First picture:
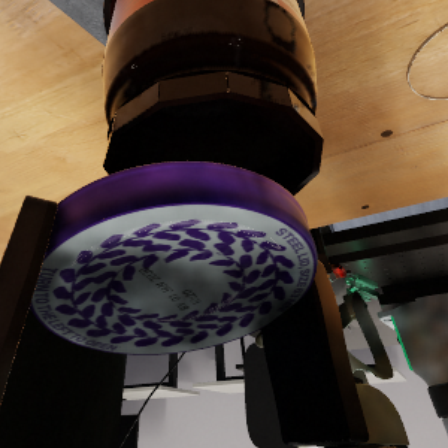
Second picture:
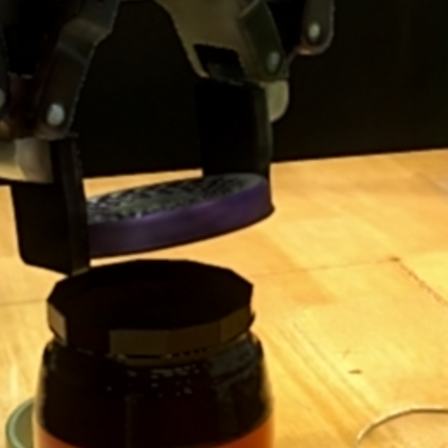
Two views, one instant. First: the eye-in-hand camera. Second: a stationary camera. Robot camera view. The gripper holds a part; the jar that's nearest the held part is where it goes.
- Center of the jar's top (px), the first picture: (213, 170)
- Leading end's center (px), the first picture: (174, 258)
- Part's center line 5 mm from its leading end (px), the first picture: (176, 277)
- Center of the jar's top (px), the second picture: (151, 292)
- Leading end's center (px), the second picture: (156, 231)
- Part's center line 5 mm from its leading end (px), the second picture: (153, 213)
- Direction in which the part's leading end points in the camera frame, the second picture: [0.17, 0.97, 0.18]
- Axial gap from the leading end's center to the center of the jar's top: 22.1 mm
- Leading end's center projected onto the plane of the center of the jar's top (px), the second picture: (158, 306)
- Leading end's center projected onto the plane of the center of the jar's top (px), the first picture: (176, 181)
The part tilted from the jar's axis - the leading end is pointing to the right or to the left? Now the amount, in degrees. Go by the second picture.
9° right
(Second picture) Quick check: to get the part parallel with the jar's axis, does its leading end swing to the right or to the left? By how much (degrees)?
9° left
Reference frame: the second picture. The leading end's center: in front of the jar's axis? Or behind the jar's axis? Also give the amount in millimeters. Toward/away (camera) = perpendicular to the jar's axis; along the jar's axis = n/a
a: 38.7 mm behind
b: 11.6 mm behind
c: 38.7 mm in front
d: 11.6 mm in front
d
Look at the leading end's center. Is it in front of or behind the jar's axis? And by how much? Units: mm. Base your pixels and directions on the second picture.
11.6 mm in front
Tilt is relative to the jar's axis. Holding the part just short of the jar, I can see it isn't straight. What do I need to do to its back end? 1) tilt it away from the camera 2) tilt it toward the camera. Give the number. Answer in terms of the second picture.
2
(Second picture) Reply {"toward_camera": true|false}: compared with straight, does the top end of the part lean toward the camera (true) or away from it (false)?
{"toward_camera": false}
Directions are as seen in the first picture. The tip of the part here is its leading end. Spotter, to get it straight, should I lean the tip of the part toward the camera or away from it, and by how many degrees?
Toward the camera, 11°
